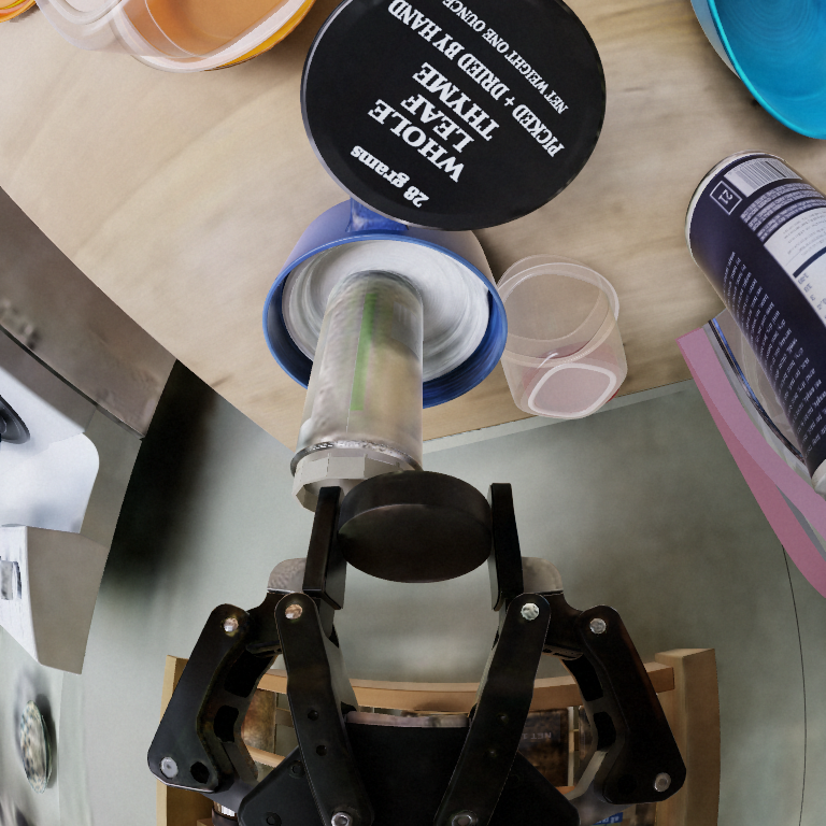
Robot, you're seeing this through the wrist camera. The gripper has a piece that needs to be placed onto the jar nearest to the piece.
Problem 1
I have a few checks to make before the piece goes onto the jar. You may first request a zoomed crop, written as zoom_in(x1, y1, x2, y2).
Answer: zoom_in(120, 300, 600, 780)
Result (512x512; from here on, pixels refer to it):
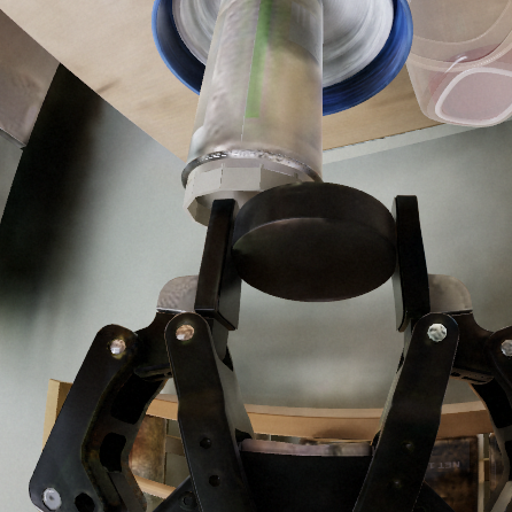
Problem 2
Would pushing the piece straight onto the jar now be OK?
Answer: No. Swing the piece's rear end 14 degrees farther from the camera, pivoting on its leading end. Shift the piece 2.10 cm left and 0.48 cm farther from the camera. Then slide it straight on.
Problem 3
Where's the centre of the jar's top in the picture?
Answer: (249, 217)
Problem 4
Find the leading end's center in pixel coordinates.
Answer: (314, 233)
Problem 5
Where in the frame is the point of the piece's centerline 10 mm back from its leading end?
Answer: (314, 261)
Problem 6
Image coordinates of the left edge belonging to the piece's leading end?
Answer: (234, 227)
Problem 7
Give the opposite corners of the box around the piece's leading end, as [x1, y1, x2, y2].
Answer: [234, 180, 395, 273]
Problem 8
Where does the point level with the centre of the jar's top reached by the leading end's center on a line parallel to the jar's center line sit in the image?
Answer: (315, 214)
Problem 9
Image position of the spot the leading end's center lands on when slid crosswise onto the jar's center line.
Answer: (248, 235)
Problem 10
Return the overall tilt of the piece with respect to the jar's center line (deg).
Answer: 15
